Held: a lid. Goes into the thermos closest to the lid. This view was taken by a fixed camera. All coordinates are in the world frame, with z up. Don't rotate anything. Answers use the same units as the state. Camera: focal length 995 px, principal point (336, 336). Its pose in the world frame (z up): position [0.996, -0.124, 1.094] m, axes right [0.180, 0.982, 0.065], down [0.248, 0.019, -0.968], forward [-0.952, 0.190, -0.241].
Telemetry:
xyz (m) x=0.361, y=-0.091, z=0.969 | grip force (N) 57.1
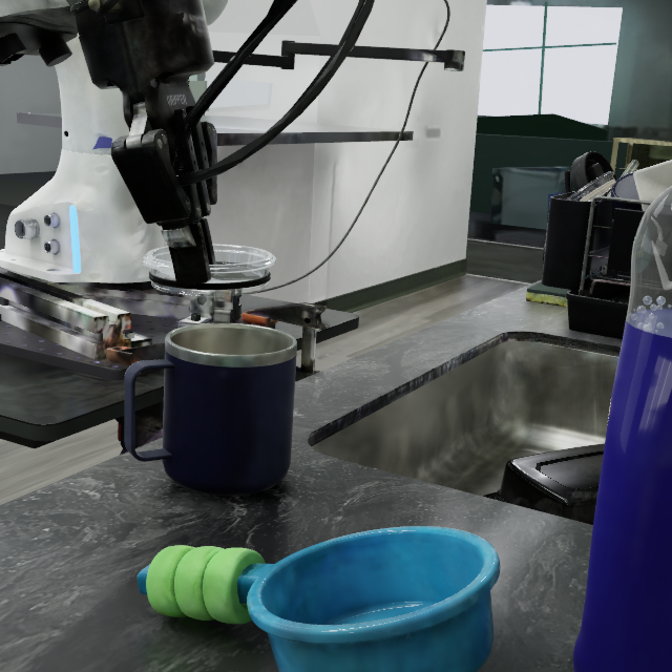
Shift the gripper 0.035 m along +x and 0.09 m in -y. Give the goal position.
x=0.396, y=-0.181, z=0.969
